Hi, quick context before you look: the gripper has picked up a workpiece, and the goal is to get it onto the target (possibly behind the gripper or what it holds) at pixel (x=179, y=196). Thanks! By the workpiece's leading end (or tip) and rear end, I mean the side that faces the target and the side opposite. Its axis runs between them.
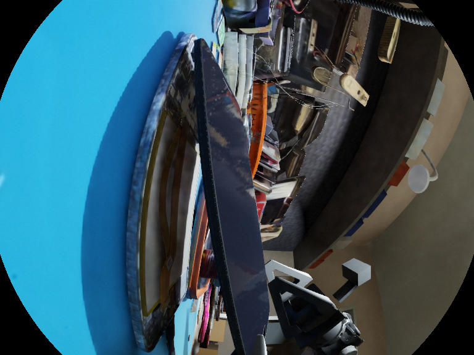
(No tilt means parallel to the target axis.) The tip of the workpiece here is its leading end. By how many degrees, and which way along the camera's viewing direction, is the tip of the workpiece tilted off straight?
16° away from the camera

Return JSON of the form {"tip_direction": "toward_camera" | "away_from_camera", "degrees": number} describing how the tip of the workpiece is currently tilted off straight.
{"tip_direction": "away_from_camera", "degrees": 16}

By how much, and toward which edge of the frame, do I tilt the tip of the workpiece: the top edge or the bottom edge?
14° toward the top edge

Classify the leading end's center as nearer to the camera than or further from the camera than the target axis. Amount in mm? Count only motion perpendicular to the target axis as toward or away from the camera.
5 mm nearer

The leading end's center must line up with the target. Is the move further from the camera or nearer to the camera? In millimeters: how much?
5 mm further

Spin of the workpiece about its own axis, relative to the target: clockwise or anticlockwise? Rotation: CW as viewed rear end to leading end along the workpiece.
anticlockwise

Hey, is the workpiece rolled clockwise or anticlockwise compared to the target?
anticlockwise

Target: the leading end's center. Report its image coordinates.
[239, 221]

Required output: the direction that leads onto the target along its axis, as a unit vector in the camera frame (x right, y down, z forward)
[-0.99, -0.12, 0.01]
